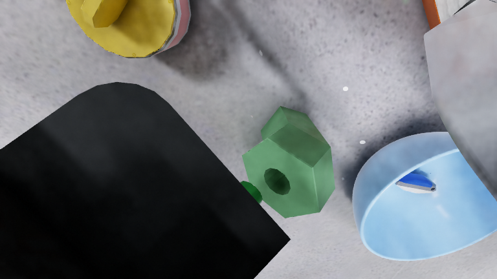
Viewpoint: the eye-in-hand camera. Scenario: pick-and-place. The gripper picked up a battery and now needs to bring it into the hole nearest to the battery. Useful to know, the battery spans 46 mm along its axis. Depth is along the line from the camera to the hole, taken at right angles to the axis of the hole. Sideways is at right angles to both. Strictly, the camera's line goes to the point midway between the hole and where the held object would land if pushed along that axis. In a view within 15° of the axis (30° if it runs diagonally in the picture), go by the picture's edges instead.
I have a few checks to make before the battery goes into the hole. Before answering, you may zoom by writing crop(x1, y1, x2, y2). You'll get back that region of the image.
crop(220, 130, 320, 230)
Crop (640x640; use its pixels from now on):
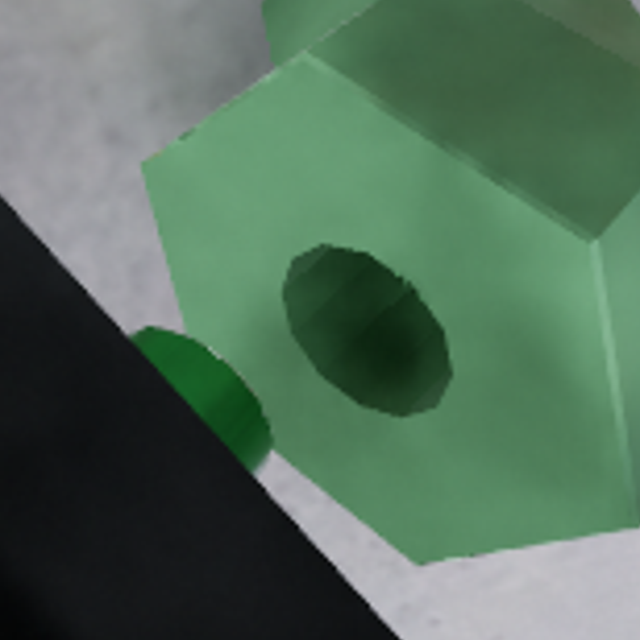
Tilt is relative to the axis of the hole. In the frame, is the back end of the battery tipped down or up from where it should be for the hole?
down
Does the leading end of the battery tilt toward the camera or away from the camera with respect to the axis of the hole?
Toward
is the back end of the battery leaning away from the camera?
yes
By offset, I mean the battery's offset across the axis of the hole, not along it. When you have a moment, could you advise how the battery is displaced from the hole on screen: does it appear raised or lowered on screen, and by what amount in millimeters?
Raised, 6.2 mm
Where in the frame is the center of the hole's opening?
(363, 332)
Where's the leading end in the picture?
(203, 390)
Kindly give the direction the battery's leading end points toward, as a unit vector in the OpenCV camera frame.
[0.60, -0.53, 0.60]
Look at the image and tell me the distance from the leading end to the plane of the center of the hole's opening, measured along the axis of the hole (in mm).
18.4 mm
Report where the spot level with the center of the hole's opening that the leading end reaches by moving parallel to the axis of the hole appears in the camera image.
(319, 286)
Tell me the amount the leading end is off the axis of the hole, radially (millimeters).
6.2 mm
